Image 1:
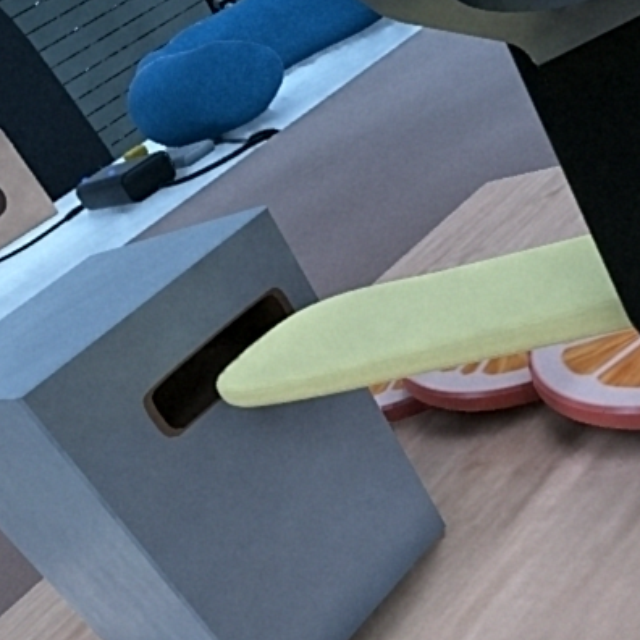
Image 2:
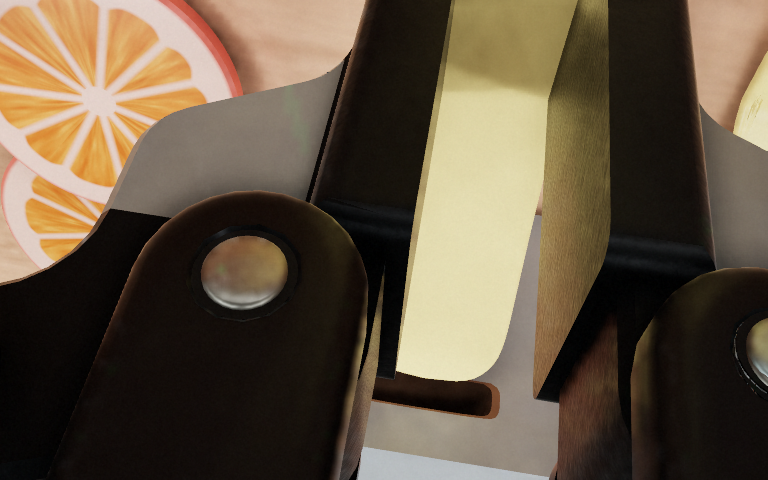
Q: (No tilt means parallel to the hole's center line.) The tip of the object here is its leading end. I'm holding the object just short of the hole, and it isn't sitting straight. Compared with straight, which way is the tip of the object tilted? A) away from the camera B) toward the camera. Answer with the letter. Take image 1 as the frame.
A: A
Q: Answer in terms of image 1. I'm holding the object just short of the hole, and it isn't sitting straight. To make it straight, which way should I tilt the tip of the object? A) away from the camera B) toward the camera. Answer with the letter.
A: B
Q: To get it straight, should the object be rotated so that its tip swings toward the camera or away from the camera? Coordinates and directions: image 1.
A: Toward the camera
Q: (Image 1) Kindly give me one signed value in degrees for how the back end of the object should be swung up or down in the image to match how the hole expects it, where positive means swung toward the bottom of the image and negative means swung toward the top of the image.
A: +5°
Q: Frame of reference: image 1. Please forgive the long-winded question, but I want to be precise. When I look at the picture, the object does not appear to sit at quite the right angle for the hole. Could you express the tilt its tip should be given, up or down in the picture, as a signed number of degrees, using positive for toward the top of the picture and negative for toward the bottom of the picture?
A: +5°
